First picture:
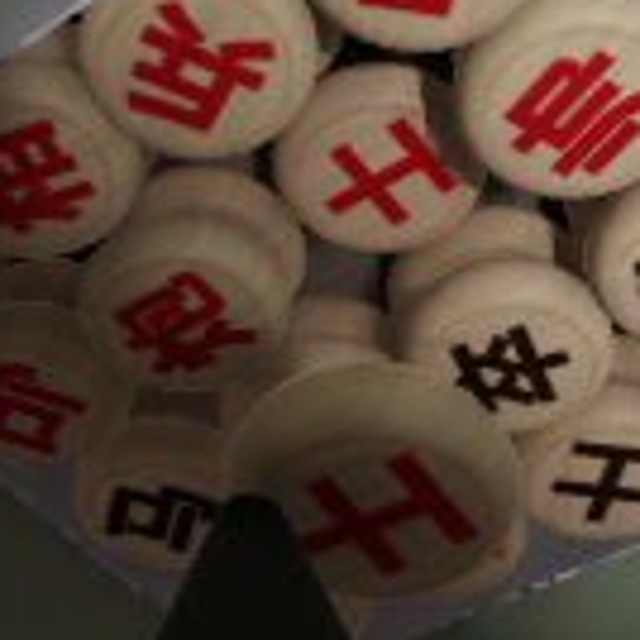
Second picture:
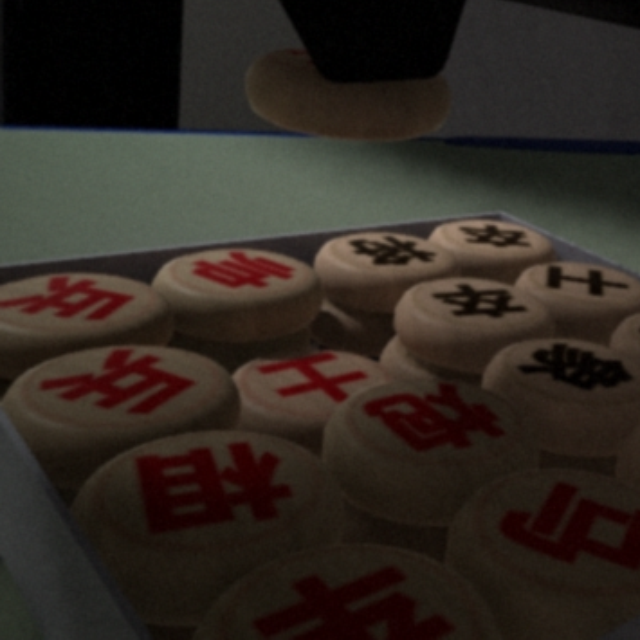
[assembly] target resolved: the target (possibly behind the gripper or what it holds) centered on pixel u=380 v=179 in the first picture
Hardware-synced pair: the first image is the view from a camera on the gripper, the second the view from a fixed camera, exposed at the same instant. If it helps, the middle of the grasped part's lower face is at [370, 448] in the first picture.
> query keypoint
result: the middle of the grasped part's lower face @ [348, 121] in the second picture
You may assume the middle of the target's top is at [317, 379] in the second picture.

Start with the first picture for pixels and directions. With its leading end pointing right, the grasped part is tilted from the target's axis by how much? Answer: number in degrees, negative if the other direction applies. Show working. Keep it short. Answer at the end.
Leading end at [370, 448]
10 mm back along its center line: [371, 540]
If it were straight, that would be at [373, 540]
The difference has a component of 2.4 px left
At about 11.5 px/mm, that's 2.4 / 11.5 = 0.2 mm
Its rear end leans asin(0.2 / 10) = 1° that way, so its leading end points right
Answer: 1
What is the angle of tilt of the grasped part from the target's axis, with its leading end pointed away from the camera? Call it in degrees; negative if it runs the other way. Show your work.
If it were straight, the grasped part would be seen about 50° from end-on
It's seen about 49° from end-on
Its rear end leans 50 - 49 = 1° towards the camera, so its leading end points away from the camera
Answer: 1
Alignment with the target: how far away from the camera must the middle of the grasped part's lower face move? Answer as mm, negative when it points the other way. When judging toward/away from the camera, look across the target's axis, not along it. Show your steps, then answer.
The first picture: leading end at [370, 448], target at [380, 179]
The second picture: leading end at [348, 121], target at [317, 379]
Let g be the gap along the axis, d the offset away from the first picture's camera, and s the offset to the right in the first picture
s ≈ -2.5 mm
In the first picture it looks 25.2 mm out along the axis: 0.61 g + 0.79 d + 0.01 s = 25.2
In the second picture it looks 34.3 mm out along the axis: 0.9 g - 0.01 d + 0.44 s = 34.3
Solving: g = 39.4 mm, d = 1.5 mm
Answer: -1.5
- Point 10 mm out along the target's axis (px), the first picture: [383, 233]
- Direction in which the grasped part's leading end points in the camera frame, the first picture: [0.08, -0.51, 0.86]
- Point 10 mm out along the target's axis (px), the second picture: [322, 316]
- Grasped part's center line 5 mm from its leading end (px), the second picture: [351, 85]
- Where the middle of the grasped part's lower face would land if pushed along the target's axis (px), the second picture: [326, 387]
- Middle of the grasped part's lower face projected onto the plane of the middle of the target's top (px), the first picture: [360, 190]
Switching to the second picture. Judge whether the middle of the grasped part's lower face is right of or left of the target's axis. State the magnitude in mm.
Right, 1.4 mm
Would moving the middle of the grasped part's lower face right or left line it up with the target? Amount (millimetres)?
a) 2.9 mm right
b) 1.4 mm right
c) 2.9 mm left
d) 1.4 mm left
d
